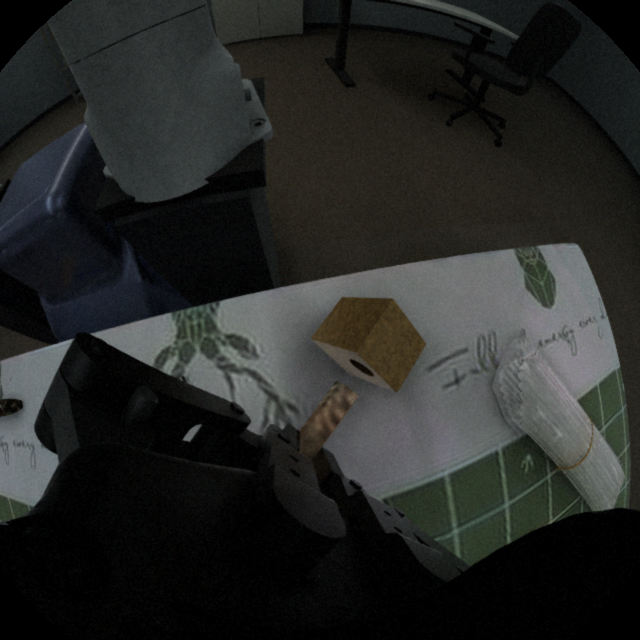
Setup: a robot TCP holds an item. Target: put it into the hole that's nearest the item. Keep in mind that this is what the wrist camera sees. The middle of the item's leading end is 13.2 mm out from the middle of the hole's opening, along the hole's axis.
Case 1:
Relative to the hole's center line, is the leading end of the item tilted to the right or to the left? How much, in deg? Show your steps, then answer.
Leading end at (347, 388)
30 mm back along its center line: (311, 437)
If it were straight, that would be at (311, 437)
The difference has a component of 0.1 px to the right
At about 2.06 px/mm, that's 0.1 / 2.06 = 0.0 mm
Its tail end leans asin(0.0 / 30) = 0° that way
Answer: 0°
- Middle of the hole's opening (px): (361, 368)
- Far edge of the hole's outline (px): (360, 370)
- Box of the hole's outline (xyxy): [349, 359, 373, 376]
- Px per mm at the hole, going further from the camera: 0.4
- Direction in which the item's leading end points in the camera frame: [0.59, -0.77, 0.27]
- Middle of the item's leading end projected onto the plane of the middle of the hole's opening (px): (362, 366)
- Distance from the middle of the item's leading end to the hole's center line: 2.7 mm
